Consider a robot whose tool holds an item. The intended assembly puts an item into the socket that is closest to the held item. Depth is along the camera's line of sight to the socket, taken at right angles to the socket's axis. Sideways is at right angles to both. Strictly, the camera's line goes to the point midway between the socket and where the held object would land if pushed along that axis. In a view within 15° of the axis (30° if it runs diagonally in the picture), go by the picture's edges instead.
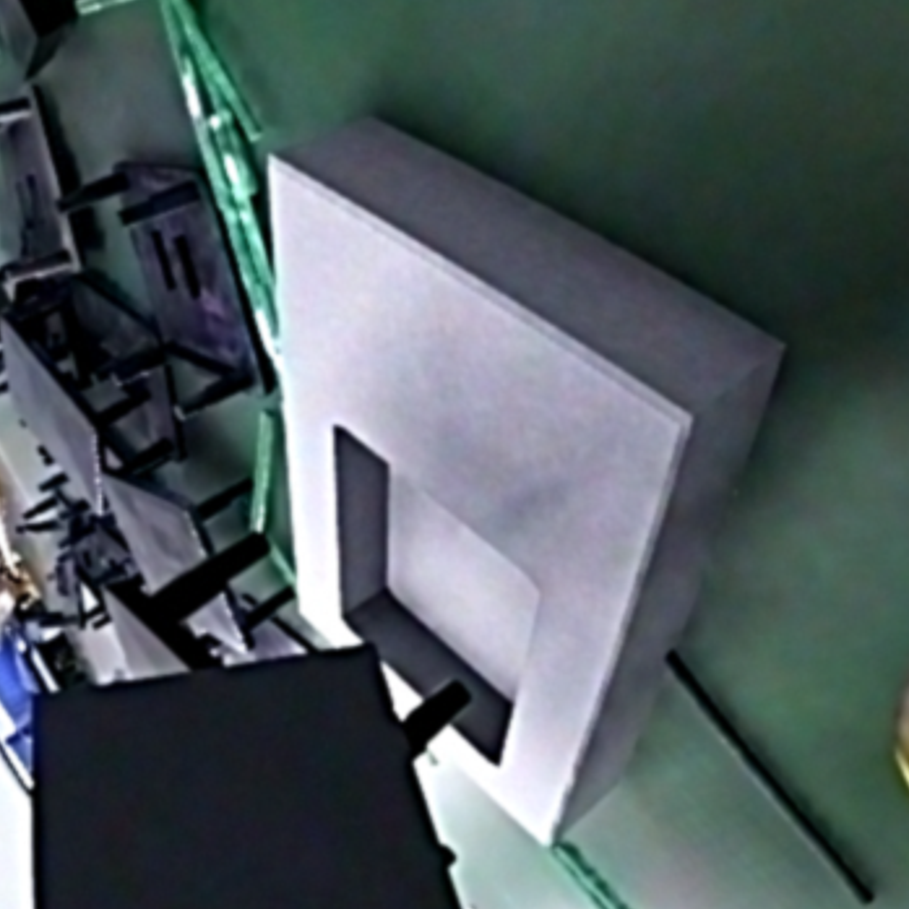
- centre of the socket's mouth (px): (421, 608)
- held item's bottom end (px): (361, 708)
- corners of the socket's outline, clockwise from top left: (332, 417), (541, 587), (500, 773), (339, 621)
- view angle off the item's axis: 69 deg
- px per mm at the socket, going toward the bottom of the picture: 7.0
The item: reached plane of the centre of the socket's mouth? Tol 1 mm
no
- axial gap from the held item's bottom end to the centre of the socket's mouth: 22.9 mm
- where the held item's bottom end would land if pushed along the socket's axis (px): (502, 605)
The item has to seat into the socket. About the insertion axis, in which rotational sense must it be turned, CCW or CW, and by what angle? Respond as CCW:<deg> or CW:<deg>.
CW:3
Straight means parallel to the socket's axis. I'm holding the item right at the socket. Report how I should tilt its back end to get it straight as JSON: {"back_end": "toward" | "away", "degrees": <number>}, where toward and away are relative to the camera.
{"back_end": "away", "degrees": 2}
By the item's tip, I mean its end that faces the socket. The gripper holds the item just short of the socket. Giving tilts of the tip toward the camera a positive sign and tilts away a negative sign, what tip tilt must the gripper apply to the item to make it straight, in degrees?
+2°
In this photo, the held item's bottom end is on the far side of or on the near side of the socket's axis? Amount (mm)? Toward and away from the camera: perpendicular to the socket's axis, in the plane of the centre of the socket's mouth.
near side, 19.2 mm
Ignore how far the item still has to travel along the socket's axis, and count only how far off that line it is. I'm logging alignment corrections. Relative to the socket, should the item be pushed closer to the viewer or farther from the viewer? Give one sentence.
It should be pushed farther from the viewer.
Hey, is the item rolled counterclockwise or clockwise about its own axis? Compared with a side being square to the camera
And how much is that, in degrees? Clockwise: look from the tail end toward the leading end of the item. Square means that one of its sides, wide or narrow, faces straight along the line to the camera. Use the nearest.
counterclockwise, 26 deg
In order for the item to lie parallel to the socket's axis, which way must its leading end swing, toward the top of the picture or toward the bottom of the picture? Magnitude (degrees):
down, 4 deg
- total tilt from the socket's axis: 4 deg
